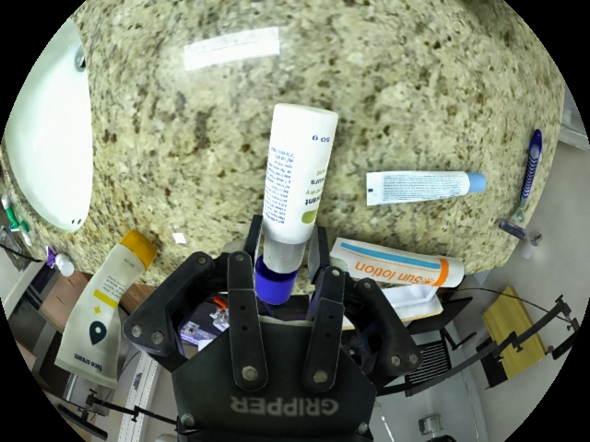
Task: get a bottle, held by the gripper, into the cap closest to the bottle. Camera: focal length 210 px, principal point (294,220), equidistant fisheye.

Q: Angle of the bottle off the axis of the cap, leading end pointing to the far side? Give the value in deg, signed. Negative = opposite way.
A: 1
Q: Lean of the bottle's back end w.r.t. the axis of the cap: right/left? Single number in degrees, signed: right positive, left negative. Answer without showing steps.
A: 0
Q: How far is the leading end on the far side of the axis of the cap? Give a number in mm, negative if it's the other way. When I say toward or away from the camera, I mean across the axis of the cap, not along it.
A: 2
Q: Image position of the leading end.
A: (282,258)
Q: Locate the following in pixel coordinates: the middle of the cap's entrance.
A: (277,265)
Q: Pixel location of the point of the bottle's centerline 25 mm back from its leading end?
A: (285,235)
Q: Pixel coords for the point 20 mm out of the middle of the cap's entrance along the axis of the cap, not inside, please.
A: (279,248)
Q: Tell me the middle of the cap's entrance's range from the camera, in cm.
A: 17.9 cm
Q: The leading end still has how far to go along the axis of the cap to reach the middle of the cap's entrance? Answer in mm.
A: 7 mm
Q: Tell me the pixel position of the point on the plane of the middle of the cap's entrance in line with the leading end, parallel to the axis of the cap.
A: (281,264)
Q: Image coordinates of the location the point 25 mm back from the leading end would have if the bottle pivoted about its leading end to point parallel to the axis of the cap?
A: (286,235)
